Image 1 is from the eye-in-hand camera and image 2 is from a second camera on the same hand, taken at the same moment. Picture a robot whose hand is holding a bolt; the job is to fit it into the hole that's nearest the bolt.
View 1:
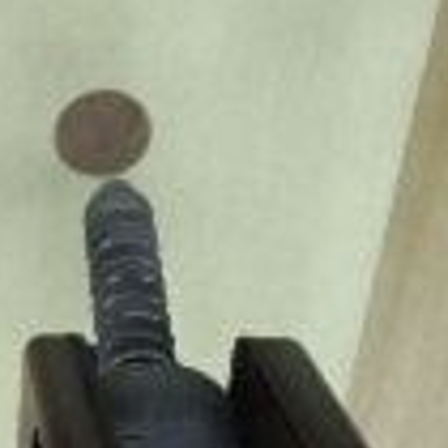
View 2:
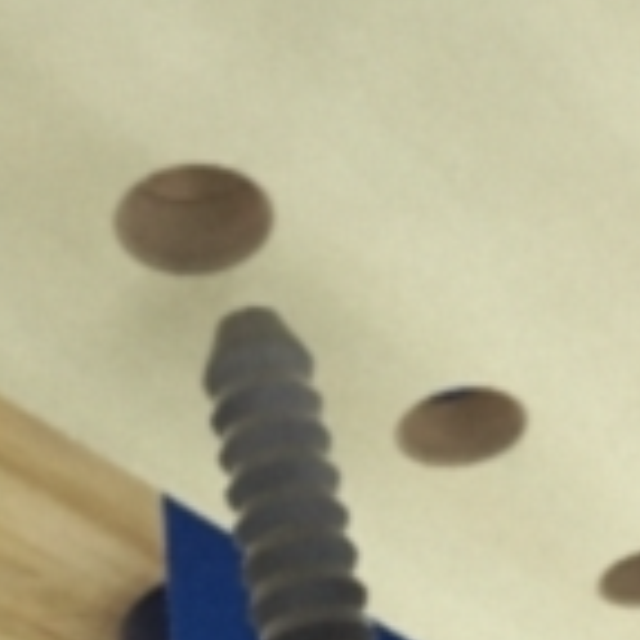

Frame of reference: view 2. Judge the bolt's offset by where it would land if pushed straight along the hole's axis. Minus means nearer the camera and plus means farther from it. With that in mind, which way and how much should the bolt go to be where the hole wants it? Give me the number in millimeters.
-2.7 mm

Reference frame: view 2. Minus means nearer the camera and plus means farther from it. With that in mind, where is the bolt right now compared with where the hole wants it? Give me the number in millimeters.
+2.7 mm

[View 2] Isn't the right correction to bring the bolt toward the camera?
Yes

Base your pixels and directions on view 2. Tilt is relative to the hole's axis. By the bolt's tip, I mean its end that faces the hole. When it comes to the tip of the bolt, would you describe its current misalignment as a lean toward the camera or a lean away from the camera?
Toward

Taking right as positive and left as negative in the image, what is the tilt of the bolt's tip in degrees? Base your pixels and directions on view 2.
-5°

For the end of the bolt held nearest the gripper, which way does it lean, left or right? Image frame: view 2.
right

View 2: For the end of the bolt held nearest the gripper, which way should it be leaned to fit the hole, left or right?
left

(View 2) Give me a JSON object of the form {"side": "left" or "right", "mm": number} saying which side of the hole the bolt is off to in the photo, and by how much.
{"side": "right", "mm": 3.6}

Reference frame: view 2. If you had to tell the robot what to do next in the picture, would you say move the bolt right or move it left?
I'd say move it left.

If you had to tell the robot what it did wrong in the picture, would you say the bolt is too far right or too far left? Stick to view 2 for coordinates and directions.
I'd say it's too far right.
